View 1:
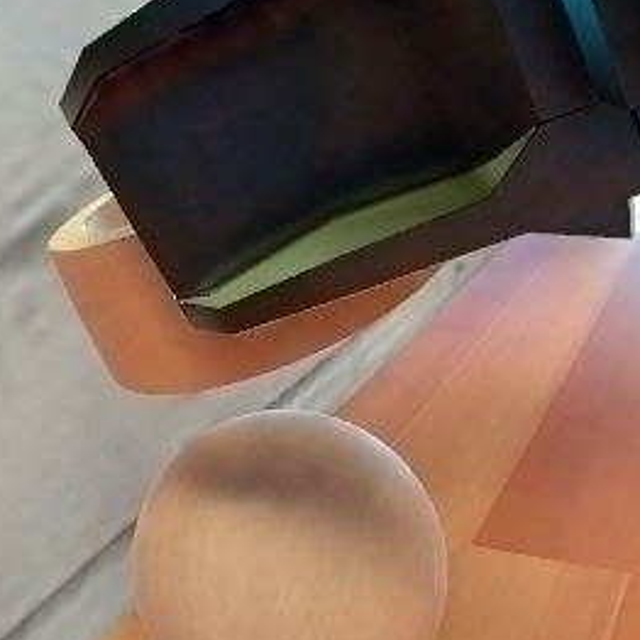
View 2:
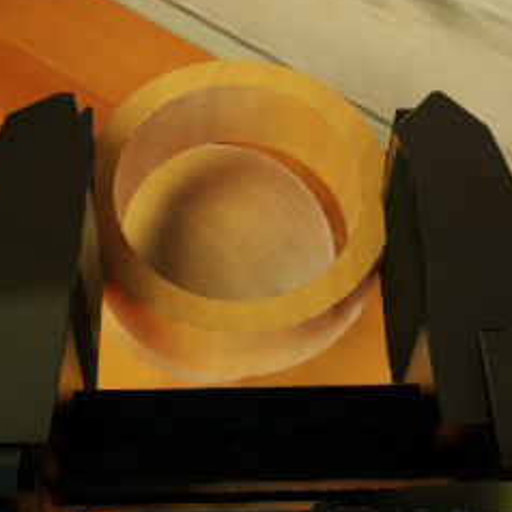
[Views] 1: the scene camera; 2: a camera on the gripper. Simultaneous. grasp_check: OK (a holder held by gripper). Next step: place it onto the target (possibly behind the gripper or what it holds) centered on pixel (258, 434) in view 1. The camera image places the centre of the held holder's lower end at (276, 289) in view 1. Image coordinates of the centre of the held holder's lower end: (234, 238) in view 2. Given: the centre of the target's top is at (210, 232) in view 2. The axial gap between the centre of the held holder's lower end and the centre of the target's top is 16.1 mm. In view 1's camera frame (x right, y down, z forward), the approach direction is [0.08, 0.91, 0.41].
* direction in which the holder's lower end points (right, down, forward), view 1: [0.31, 0.85, 0.43]
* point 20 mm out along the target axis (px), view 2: (213, 200)
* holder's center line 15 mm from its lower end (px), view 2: (237, 188)
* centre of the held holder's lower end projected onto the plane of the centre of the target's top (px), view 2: (230, 262)
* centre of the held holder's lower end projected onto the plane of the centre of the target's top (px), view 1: (297, 417)

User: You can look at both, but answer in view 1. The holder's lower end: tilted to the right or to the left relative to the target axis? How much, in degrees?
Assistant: right, 13°

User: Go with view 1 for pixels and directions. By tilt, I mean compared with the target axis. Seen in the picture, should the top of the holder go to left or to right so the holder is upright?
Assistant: right

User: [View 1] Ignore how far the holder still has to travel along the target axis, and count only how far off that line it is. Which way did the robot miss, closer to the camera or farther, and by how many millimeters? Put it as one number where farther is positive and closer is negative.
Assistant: +2.5 mm

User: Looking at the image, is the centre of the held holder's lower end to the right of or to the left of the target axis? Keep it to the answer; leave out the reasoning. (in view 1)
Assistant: right
